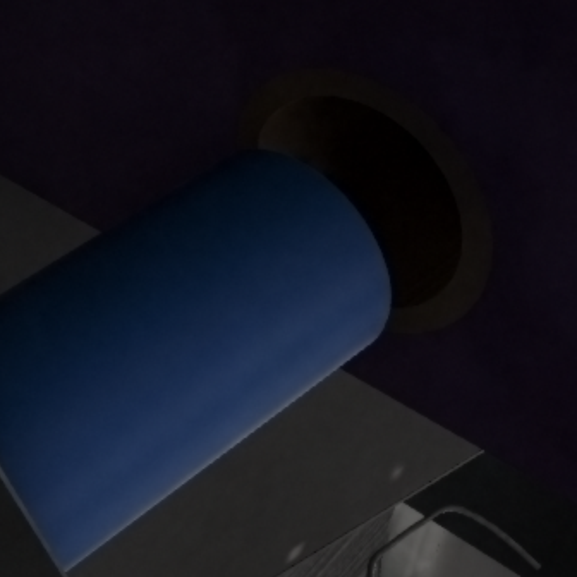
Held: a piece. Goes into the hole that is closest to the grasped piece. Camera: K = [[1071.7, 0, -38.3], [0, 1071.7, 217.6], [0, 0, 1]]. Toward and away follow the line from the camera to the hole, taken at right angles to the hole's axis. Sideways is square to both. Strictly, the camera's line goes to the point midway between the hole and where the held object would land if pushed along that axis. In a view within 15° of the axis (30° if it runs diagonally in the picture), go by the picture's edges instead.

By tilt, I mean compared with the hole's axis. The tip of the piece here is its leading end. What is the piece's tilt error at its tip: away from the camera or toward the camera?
The tip is off by 5° toward the camera.

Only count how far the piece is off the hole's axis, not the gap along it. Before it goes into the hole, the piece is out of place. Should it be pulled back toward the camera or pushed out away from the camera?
Pushed out
